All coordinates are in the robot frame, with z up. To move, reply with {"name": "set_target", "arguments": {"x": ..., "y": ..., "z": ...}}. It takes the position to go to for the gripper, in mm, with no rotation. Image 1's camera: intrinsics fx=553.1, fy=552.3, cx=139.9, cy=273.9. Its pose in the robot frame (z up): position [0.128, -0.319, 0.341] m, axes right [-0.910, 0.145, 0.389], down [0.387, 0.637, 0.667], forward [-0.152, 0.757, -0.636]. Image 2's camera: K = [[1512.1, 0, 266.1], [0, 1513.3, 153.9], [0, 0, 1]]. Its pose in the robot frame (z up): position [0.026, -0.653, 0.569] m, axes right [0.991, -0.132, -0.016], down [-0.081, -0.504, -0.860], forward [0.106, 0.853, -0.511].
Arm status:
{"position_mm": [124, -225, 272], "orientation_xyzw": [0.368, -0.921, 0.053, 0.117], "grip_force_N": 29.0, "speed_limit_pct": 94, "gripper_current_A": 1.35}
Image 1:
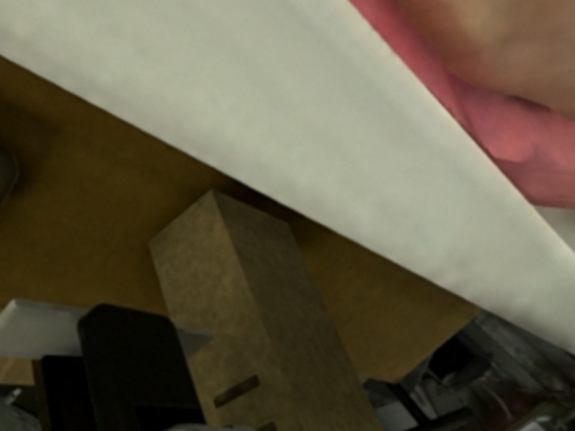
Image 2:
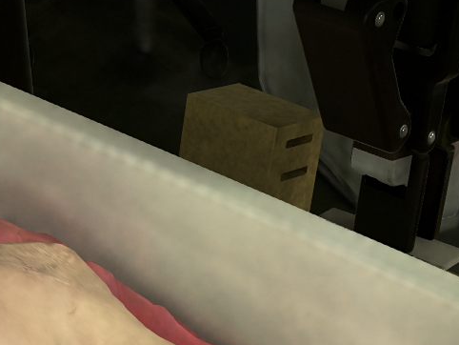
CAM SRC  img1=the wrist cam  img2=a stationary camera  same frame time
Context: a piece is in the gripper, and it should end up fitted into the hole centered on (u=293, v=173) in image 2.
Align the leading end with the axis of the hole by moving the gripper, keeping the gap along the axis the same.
{"name": "set_target", "arguments": {"x": 131, "y": -218, "z": 277}}
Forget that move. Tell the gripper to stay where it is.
{"name": "set_target", "arguments": {"x": 124, "y": -225, "z": 272}}
